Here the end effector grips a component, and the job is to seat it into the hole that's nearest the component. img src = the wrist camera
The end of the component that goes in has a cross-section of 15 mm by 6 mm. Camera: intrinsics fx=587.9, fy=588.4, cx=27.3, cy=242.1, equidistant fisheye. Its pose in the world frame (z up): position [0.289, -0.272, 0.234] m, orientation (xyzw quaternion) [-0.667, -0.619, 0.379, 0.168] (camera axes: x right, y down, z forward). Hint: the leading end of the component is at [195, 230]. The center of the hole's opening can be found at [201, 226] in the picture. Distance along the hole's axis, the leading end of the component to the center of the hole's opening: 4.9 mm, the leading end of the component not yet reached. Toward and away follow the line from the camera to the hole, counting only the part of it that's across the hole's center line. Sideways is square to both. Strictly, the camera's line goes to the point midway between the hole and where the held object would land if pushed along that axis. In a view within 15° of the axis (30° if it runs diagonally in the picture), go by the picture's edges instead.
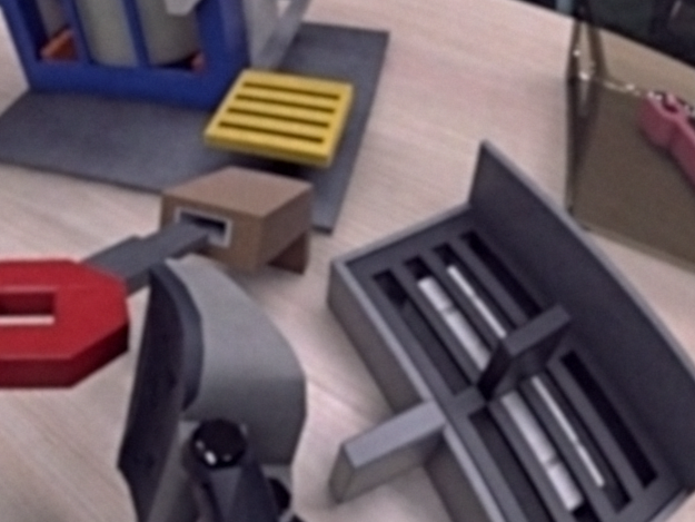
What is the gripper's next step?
Tilt the component's tail end 8° toward the camera, pivoting on its leading end. Then slide it straight in.
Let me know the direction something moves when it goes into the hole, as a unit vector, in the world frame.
[-0.71, 0.51, -0.49]
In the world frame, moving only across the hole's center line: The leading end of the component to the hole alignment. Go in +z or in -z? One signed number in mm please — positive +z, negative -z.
-0.1
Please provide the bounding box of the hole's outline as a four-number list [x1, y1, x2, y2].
[177, 209, 227, 244]
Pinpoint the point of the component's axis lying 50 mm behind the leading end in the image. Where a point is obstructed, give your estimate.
[77, 292]
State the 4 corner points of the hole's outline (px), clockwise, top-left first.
[179, 209], [227, 221], [224, 244], [177, 231]
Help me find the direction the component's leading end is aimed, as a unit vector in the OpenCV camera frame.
[0.74, -0.30, 0.59]
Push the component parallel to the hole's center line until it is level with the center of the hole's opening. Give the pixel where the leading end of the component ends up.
[202, 226]
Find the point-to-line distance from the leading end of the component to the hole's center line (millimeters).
0.4 mm
